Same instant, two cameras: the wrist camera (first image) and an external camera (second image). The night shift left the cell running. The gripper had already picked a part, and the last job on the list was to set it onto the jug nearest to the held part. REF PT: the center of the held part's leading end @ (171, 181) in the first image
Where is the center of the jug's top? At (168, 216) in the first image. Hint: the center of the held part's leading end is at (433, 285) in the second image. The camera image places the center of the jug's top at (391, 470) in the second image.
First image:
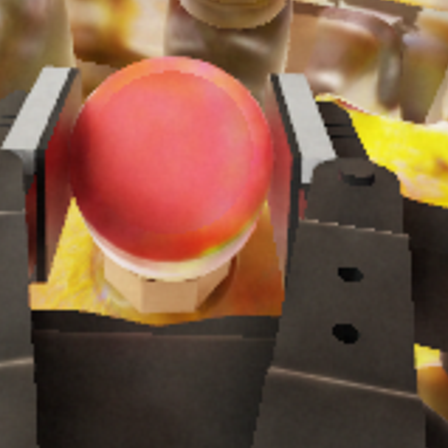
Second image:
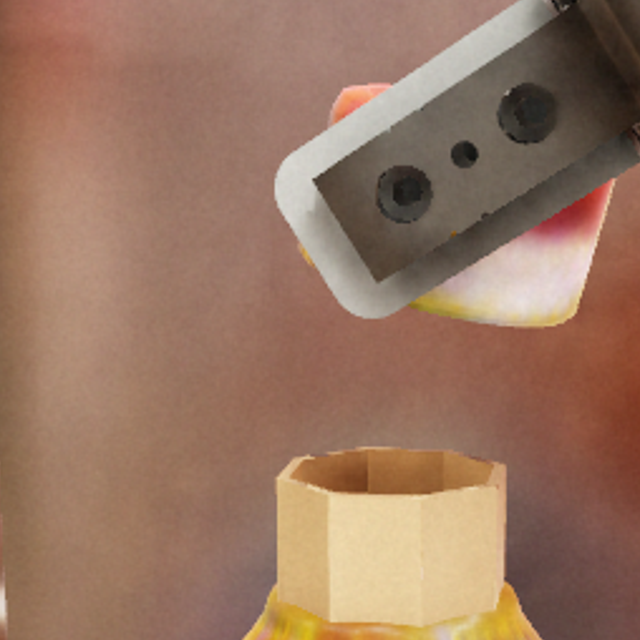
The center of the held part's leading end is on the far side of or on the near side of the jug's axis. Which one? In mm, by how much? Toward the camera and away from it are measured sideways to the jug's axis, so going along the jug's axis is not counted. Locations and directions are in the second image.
0.8 mm to the near side
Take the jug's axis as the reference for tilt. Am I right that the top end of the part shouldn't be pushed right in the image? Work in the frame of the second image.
Yes
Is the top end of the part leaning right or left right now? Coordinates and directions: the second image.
Right
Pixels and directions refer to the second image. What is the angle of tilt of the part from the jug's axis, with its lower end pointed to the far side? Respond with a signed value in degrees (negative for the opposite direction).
3
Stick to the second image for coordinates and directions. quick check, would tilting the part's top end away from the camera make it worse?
no
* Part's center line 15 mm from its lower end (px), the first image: (171, 160)
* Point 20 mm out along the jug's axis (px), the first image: (170, 169)
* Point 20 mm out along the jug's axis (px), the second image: (392, 319)
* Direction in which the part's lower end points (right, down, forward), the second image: [-0.20, 0.92, 0.34]
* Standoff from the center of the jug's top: 24.5 mm
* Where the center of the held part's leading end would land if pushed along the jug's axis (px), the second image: (432, 472)
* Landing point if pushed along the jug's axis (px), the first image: (168, 239)
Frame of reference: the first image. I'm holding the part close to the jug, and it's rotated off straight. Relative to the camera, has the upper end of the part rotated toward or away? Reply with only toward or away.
toward
